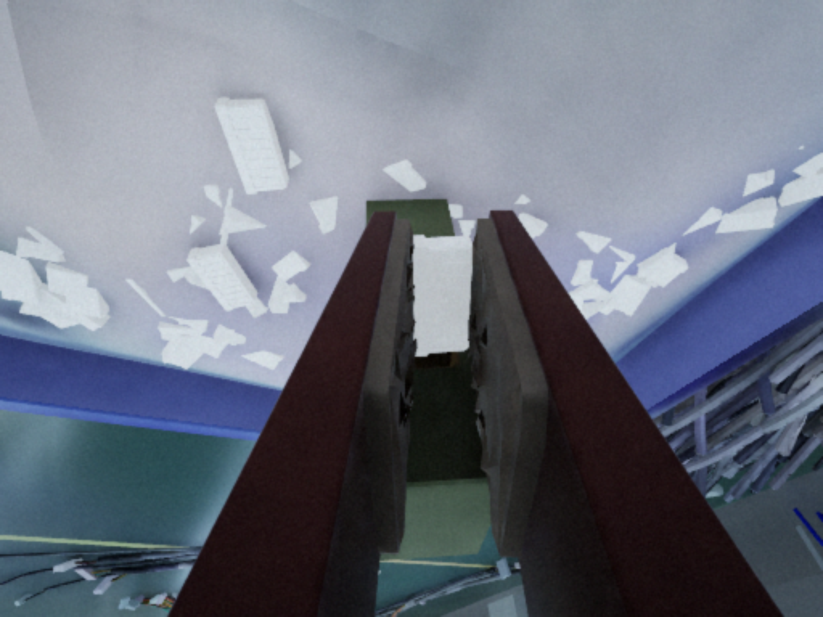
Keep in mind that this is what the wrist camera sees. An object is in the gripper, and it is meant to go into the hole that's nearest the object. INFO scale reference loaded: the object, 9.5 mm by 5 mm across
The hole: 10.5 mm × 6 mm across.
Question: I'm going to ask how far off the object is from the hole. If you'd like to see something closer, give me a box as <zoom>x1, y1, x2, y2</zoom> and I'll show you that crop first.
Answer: <zoom>330, 230, 520, 420</zoom>
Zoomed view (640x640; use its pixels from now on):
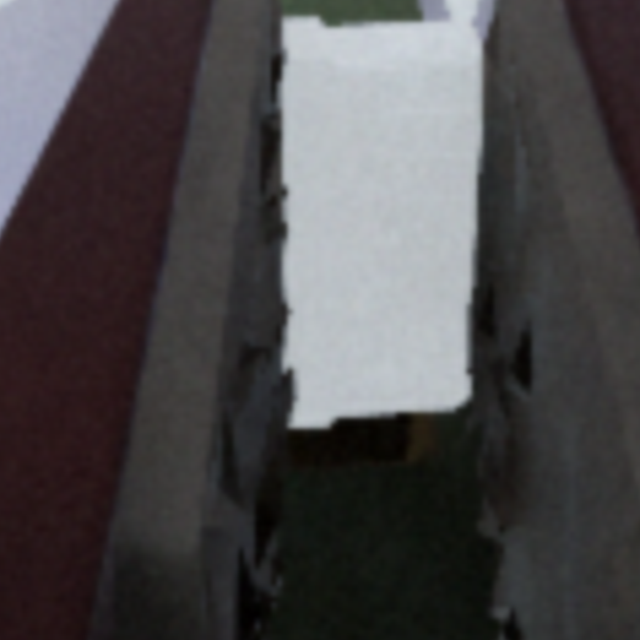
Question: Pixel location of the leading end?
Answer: [374, 396]
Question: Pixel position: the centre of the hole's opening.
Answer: [327, 418]
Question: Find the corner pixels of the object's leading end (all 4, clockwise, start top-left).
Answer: [279, 375], [454, 362], [473, 419], [288, 432]
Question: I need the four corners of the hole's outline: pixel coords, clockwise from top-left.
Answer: [226, 379], [418, 371], [433, 460], [231, 469]
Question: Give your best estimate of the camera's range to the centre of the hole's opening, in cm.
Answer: 8.0 cm
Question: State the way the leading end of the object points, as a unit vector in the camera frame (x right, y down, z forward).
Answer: [0.02, 0.85, 0.52]
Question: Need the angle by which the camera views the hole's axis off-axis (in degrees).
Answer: 38
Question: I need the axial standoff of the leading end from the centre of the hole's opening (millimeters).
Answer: 1
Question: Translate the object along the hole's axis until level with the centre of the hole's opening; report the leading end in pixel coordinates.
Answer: [372, 410]
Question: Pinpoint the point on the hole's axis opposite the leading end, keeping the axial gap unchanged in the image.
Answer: [328, 404]
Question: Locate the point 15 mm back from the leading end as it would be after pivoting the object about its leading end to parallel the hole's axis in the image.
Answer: [396, 189]
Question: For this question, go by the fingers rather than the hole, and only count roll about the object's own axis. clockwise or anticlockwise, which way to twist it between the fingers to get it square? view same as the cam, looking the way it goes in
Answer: clockwise
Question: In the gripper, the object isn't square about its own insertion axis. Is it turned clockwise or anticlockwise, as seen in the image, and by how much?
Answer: anticlockwise, 7°
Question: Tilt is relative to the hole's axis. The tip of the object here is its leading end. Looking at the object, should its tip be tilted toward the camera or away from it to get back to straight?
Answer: away
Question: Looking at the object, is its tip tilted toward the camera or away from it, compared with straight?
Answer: toward
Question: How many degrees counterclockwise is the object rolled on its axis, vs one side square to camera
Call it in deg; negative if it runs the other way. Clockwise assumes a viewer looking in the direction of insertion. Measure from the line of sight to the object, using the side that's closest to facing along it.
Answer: 9
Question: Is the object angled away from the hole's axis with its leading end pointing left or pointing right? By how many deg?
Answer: 4° right
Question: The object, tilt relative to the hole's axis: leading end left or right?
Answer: right
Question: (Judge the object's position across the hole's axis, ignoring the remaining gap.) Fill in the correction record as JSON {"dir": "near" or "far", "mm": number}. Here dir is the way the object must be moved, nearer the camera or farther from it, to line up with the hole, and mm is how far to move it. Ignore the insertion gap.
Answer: {"dir": "near", "mm": 1}
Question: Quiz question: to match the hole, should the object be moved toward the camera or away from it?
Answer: Toward it
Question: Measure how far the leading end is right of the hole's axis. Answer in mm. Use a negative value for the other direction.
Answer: 2
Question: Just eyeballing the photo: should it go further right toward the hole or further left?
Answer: It should go further left.
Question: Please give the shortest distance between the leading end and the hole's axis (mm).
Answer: 2
